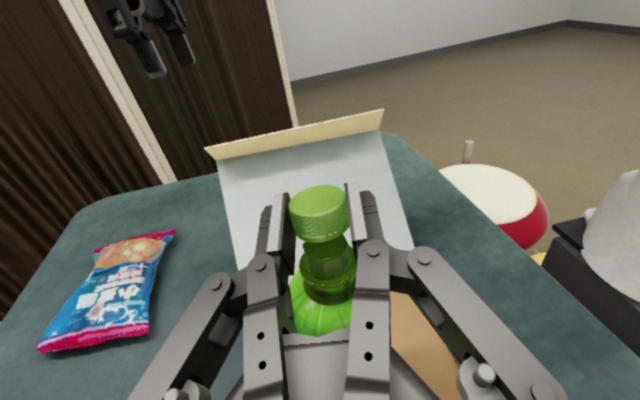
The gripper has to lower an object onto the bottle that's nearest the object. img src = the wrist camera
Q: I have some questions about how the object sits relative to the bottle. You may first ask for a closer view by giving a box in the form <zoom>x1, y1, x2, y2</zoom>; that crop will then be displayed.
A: <zoom>260, 160, 380, 280</zoom>
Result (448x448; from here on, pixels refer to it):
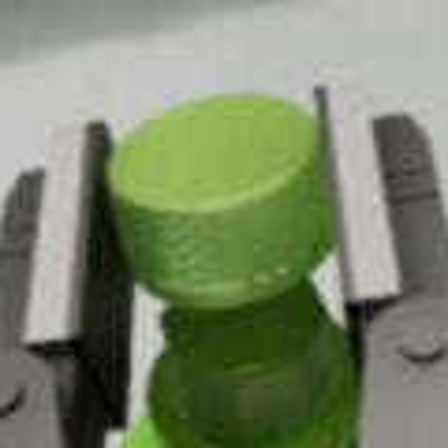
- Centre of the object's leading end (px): (233, 239)
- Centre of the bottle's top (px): (242, 315)
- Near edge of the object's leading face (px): (245, 305)
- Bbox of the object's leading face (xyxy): [129, 178, 339, 308]
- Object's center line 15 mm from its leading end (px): (211, 149)
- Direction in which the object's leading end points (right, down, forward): [0.20, 0.84, 0.51]
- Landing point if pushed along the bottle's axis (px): (243, 293)
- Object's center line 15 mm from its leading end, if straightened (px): (217, 156)

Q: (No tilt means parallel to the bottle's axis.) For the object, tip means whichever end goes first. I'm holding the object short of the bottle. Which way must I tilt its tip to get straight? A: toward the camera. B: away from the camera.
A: B

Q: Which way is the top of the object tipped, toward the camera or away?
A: away

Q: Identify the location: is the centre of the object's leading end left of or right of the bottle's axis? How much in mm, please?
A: Right, 0.7 mm

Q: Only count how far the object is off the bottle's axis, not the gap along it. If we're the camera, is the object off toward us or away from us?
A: away from us

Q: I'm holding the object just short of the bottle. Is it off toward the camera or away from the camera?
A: It's off away from the camera.

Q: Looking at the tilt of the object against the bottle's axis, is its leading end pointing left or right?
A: Right
